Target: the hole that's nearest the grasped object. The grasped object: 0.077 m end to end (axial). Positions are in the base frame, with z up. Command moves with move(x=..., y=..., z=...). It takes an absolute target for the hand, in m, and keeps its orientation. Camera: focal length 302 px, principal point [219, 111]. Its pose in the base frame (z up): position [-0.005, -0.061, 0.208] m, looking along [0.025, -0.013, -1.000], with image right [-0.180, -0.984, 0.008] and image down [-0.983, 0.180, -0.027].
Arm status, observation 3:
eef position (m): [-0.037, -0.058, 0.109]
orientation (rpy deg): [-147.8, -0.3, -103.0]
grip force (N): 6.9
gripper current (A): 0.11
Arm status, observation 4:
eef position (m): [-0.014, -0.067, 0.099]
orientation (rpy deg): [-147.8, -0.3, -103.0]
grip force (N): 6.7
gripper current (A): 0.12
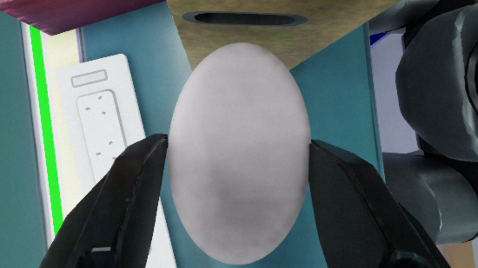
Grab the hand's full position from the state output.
[-0.014, -0.067, 0.099]
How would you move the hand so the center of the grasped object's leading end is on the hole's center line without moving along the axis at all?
move(x=-0.014, y=-0.067, z=0.099)
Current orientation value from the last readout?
[-147.8, -0.3, -103.0]
